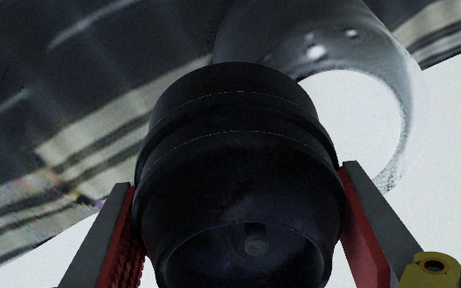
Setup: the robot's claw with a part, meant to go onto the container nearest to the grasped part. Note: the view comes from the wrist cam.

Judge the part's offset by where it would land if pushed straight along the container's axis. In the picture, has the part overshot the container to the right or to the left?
It has overshot to the left.
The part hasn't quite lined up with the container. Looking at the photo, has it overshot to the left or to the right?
It has overshot to the left.
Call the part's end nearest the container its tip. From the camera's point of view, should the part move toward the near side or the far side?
Toward the far side.
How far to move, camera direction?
14 mm away from the camera.
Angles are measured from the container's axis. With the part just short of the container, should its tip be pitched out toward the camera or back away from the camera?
Back away from the camera
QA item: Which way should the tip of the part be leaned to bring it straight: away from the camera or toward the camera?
The tip should be leaned 13° away from the camera.
